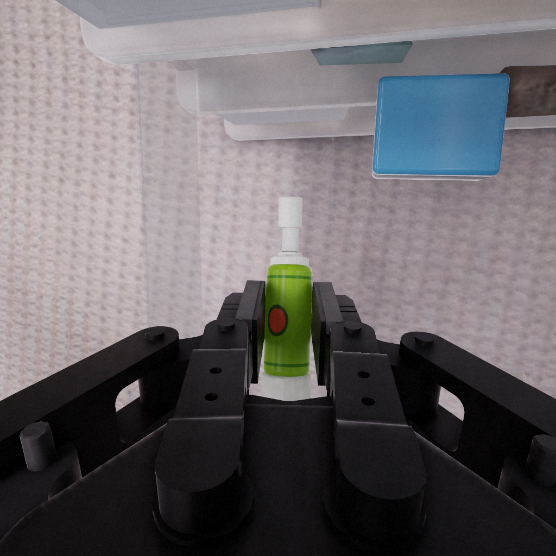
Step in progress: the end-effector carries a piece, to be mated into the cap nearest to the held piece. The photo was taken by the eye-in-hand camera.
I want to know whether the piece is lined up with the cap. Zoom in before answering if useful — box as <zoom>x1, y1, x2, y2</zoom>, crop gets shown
<zoom>230, 200, 340, 310</zoom>
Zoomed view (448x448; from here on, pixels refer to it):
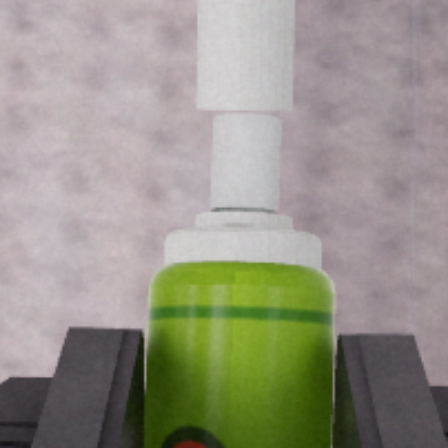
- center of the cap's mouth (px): (244, 109)
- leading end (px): (247, 119)
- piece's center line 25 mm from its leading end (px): (239, 382)
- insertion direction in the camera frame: [0.01, -0.99, -0.14]
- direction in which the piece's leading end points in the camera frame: [0.03, -1.00, 0.06]

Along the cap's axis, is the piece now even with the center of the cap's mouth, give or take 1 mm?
yes
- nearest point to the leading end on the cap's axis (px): (244, 118)
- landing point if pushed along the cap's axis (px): (247, 109)
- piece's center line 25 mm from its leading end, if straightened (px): (242, 378)

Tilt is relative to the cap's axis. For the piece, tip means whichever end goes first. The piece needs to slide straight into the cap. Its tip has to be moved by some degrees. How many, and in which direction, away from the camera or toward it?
11.5 degrees, toward the camera.

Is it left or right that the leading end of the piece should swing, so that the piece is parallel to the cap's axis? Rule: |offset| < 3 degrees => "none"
none
